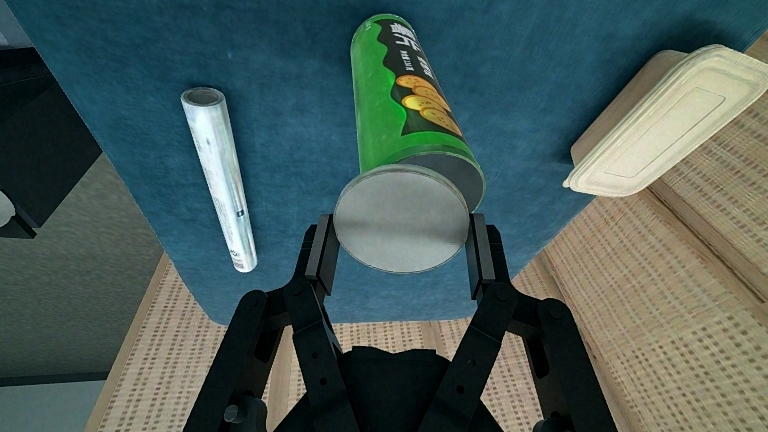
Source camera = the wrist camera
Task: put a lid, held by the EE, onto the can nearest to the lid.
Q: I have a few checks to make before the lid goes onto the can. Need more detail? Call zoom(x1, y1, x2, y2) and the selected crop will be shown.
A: zoom(230, 60, 520, 350)
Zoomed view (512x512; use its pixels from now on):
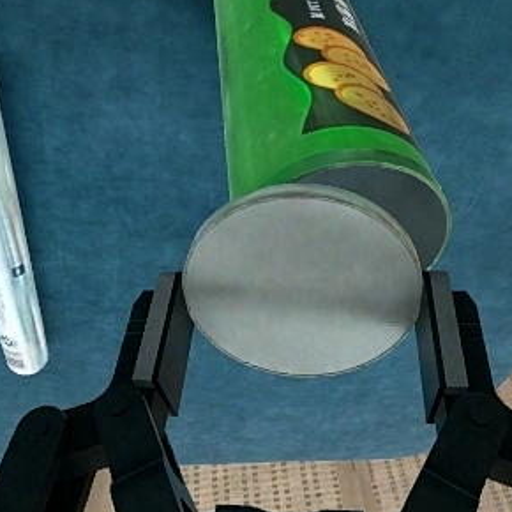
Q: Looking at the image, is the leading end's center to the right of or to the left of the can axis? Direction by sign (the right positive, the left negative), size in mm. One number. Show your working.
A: Leading end at (301, 284), can at (342, 250)
Gap along the axis ≈ 9.3 mm
Pushed straight on, it lands at (296, 261)
Its miss has a component of 46.5 px to the left
Scale that way ≈ 3.23 px/mm
Offset = 46.5 / 3.23 = 14.4 mm
=> -14.4
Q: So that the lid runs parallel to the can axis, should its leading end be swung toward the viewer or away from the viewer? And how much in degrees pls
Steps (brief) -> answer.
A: Leading end at (301, 284)
10 mm back along its center line: (299, 307)
If it were straight, that would be at (306, 311)
The difference has a component of 4.4 px toward the viewer
At about 2.05 px/mm, that's 4.4 / 2.05 = 2.1 mm
Its back end leans asin(2.1 / 10) = 12° that way, so its leading end points away from the viewer
=> 12 degrees toward
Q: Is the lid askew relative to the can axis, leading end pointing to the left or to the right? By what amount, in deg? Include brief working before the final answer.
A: Leading end at (301, 284)
10 mm back along its center line: (299, 307)
If it were straight, that would be at (306, 311)
The difference has a component of 5.1 px to the left
At about 3.48 px/mm, that's 5.1 / 3.48 = 1.5 mm
Its back end leans asin(1.5 / 10) = 9° that way, so its leading end points to the right
=> 9 degrees right
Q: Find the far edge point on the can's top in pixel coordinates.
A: (352, 312)
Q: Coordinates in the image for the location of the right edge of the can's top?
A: (452, 225)
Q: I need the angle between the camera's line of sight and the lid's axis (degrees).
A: 40
